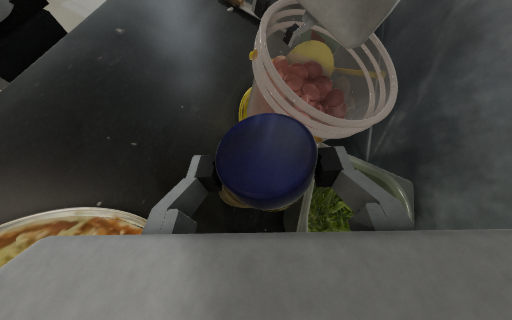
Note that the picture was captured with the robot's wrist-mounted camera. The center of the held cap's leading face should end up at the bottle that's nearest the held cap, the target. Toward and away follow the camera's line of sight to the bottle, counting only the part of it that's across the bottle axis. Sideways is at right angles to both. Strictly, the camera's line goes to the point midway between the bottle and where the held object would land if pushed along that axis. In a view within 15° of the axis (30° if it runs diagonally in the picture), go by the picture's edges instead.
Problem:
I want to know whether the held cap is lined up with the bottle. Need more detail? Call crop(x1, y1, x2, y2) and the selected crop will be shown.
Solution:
crop(120, 70, 320, 270)
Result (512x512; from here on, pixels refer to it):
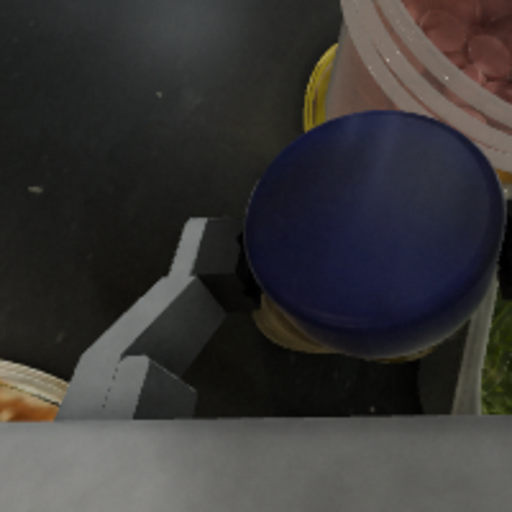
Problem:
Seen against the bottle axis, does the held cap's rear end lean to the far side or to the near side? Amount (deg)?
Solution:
near side, 15°
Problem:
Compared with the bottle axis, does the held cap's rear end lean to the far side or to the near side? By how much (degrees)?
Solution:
near side, 15°
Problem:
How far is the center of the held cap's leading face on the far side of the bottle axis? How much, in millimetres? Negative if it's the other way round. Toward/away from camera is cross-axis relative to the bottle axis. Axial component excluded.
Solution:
-16
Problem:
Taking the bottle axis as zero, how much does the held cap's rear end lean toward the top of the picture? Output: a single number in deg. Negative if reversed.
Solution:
25
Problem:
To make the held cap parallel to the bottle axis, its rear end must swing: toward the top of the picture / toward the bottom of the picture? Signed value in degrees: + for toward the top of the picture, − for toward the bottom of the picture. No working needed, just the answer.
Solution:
-25
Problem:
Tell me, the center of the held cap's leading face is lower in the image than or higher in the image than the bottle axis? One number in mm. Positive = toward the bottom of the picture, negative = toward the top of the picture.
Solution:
-11
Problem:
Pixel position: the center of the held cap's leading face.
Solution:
(377, 244)
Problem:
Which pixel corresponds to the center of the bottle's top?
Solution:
(410, 269)
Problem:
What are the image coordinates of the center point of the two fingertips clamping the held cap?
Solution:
(373, 219)
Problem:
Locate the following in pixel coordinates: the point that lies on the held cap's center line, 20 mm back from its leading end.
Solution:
(366, 200)
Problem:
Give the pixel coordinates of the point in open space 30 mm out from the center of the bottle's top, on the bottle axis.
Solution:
(457, 249)
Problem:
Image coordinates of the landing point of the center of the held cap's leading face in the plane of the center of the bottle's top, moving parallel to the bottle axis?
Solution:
(353, 261)
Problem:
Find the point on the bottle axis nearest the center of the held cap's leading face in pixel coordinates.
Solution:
(445, 254)
